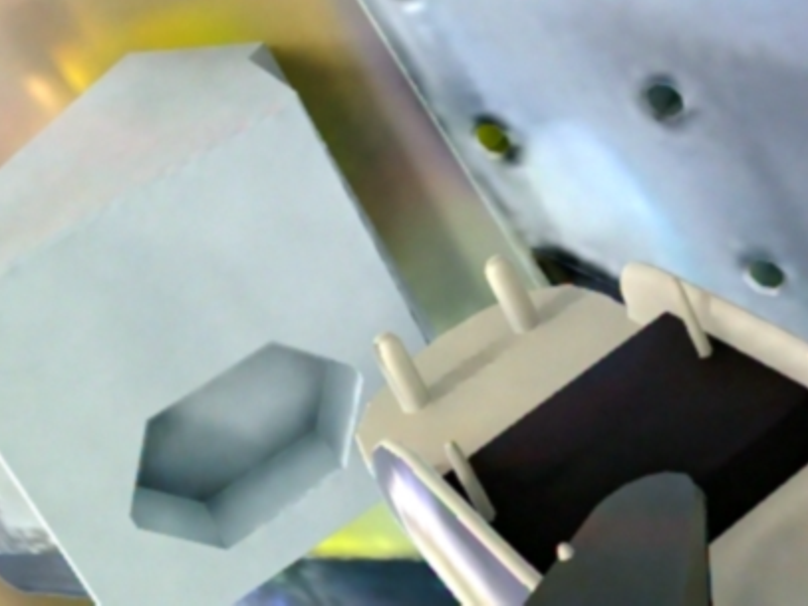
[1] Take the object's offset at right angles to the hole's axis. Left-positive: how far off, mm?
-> -16.4 mm
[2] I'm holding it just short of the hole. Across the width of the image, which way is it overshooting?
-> To the right.
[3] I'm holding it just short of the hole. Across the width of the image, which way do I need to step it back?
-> To the left.
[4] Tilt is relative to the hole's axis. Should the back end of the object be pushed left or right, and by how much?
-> Left, 3°
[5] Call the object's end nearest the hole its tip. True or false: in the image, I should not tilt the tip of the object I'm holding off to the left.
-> True
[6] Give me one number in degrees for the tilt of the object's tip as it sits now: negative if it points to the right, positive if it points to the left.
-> +3°
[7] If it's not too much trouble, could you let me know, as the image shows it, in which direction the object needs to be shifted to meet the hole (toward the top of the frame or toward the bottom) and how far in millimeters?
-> Toward the bottom of the frame, 15.6 mm
